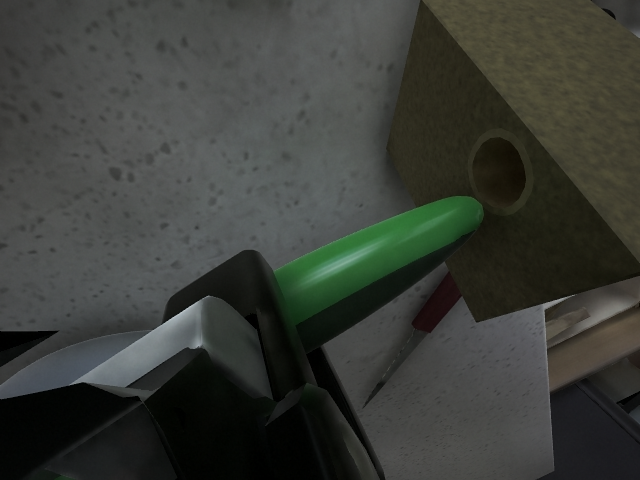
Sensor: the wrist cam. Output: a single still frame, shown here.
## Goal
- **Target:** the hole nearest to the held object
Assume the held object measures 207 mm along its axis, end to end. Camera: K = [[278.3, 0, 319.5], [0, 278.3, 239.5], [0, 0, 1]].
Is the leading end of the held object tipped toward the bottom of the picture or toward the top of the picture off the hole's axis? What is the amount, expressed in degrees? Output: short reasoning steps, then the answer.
Leading end at (477, 205)
30 mm back along its center line: (371, 266)
If it were straight, that would be at (360, 240)
The difference has a component of 28.0 px toward the bottom of the picture
At about 4.27 px/mm, that's 28.0 / 4.27 = 6.6 mm
Its rear end leans asin(6.6 / 30) = 13° that way, so its leading end points toward the top of the picture
So: 13° up
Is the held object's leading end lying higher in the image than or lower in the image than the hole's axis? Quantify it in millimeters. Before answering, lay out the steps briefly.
Leading end at (477, 205), hole at (495, 174)
Gap along the axis ≈ 3.2 mm
Pushed straight in, it lands at (489, 201)
Its miss has a component of 24.5 px toward the bottom of the picture
Scale that way ≈ 4.26 px/mm
Offset = 24.5 / 4.26 = 5.8 mm
So: 5.8 mm lower
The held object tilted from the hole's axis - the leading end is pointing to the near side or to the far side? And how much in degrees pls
0°
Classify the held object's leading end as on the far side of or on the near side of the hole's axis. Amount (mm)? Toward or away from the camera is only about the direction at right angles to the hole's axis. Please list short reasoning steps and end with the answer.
Leading end at (477, 205), hole at (495, 174)
Gap along the axis ≈ 3.2 mm
Pushed straight in, it lands at (489, 201)
Its miss has a component of 13.5 px to the far side
Scale that way ≈ 3.05 px/mm
Offset = 13.5 / 3.05 = 4.4 mm
So: 4.4 mm to the far side
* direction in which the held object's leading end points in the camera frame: [0.87, -0.49, 0.07]
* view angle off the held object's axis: 57°
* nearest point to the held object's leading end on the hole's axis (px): (483, 178)
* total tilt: 13°
